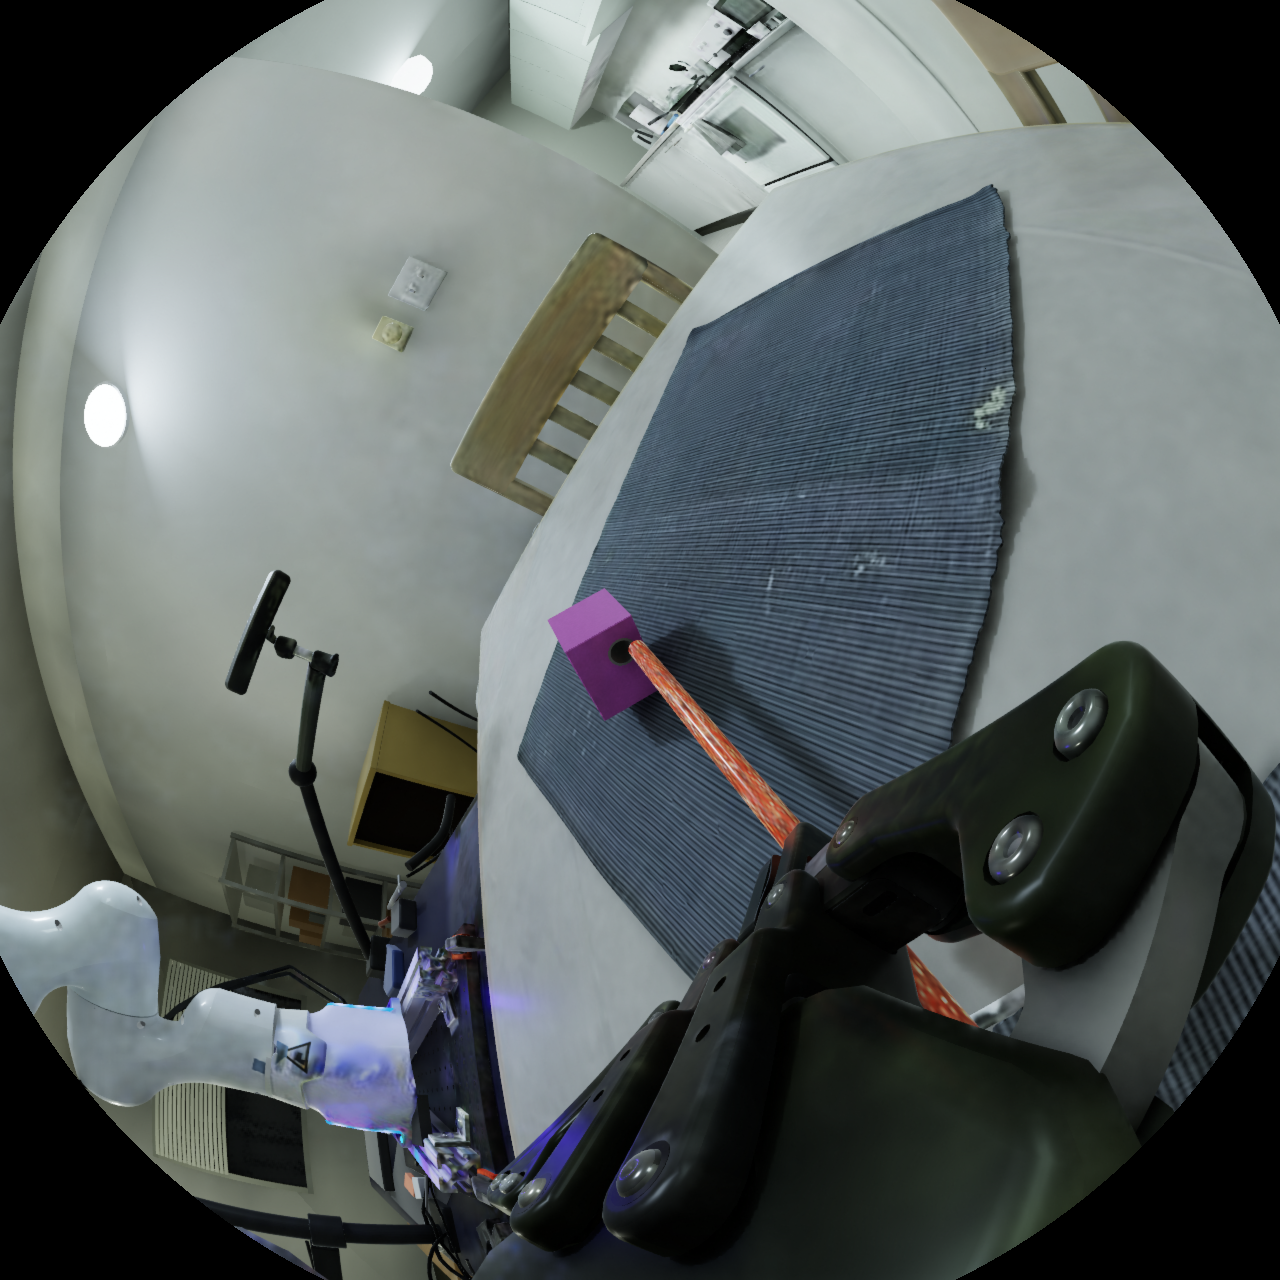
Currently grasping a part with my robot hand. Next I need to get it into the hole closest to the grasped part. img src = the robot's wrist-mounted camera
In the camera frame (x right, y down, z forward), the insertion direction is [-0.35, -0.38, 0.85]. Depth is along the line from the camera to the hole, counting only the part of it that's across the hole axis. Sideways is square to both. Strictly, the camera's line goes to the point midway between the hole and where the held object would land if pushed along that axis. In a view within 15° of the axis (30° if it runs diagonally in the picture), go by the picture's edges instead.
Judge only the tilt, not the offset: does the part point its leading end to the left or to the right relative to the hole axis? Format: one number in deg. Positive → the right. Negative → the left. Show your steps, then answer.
Leading end at (636, 648)
50 mm back along its center line: (678, 699)
If it were straight, that would be at (680, 698)
The difference has a component of 2.0 px to the left
At about 2.54 px/mm, that's 2.0 / 2.54 = 0.8 mm
Its back end leans asin(0.8 / 50) = 1° that way, so its leading end points to the right
Answer: 1
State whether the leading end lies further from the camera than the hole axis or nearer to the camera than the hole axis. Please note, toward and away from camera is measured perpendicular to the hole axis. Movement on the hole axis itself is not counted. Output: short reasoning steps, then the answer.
Leading end at (636, 648), hole at (622, 651)
Gap along the axis ≈ 10.0 mm
Pushed straight in, it lands at (629, 640)
Its miss has a component of 4.6 px nearer to the camera
Scale that way ≈ 1.73 px/mm
Offset = 4.6 / 1.73 = 2.7 mm
Answer: Nearer
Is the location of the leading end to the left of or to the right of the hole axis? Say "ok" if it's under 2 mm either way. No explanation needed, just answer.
Right
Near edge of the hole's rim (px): (615, 643)
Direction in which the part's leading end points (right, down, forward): [-0.34, -0.39, 0.86]
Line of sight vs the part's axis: 32 degrees
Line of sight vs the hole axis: 31 degrees
